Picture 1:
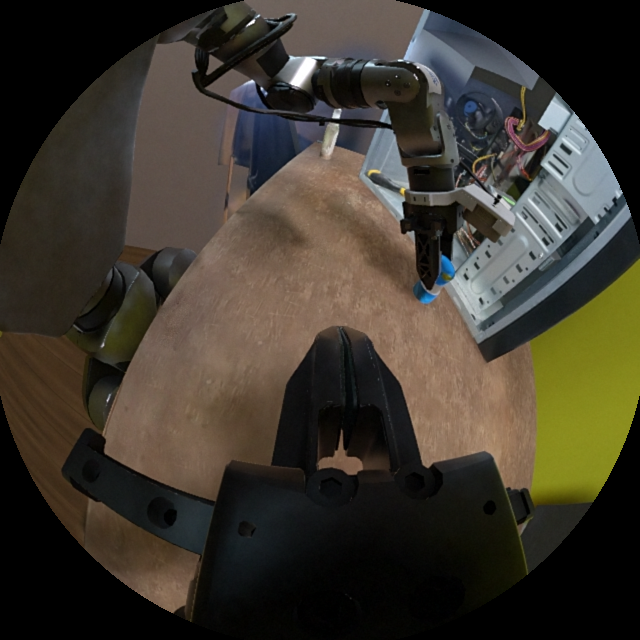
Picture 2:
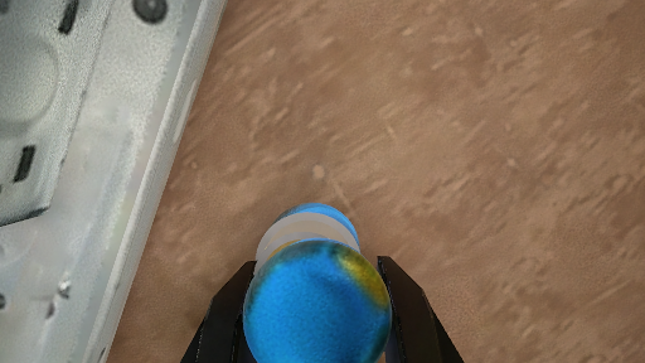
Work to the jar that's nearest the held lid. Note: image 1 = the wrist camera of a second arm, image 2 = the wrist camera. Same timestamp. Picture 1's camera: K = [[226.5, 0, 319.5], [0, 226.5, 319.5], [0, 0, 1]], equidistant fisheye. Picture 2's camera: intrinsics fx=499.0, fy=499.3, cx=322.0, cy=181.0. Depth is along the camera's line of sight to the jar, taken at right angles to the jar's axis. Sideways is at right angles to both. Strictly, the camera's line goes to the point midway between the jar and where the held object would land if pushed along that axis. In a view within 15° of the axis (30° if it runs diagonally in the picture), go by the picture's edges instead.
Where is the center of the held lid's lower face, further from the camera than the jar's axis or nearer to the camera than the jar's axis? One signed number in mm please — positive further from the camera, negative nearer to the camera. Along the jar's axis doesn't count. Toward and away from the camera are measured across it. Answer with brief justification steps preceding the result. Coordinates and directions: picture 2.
Picture 2: leading end at [318, 303], jar at [304, 282]
Picture 1: leading end at [436, 273], jar at [438, 277]
Let g be the gap along the axis, d the offset away from picture 2's camera, and s the offset to the right in picture 2
s ≈ 4.7 mm
In picture 2 it looks 4.2 mm out along the axis: 0.3 g + 0.95 d - 0.06 s = 4.2
In picture 1 it looks 1.3 mm out along the axis: 0.84 g + 0.11 d - 0.53 s = 1.3
Solving: g = 4.1 mm, d = 3.4 mm
Final answer: 3.4
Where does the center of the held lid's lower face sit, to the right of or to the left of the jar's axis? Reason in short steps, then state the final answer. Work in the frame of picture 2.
Leading end at [318, 303], jar at [304, 282]
Gap along the axis ≈ 4.1 mm
Pushed straight on, it lands at [319, 297]
Its miss has a component of 17.7 px to the right
Scale that way ≈ 3.8 px/mm
Offset = 17.7 / 3.8 = 4.7 mm
Final answer: right
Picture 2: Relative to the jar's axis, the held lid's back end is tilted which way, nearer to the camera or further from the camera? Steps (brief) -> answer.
Leading end at [318, 303]
10 mm back along its center line: [317, 310]
If it were straight, that would be at [316, 317]
The difference has a component of 7.1 px nearer to the camera
At about 4.11 px/mm, that's 7.1 / 4.11 = 1.7 mm
Its back end leans asin(1.7 / 10) = 10° that way, so its leading end points further from the camera
Final answer: nearer
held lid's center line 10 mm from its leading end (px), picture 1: [441, 270]
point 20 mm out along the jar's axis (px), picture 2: [297, 309]
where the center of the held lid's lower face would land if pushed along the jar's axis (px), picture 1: [434, 275]
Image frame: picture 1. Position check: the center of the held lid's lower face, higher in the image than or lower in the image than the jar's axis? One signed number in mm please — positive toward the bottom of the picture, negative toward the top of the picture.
-4.3
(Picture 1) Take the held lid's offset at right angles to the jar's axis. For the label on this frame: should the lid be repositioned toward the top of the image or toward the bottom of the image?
Bottom
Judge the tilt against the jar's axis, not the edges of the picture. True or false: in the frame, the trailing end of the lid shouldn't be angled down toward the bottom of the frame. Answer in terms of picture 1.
True
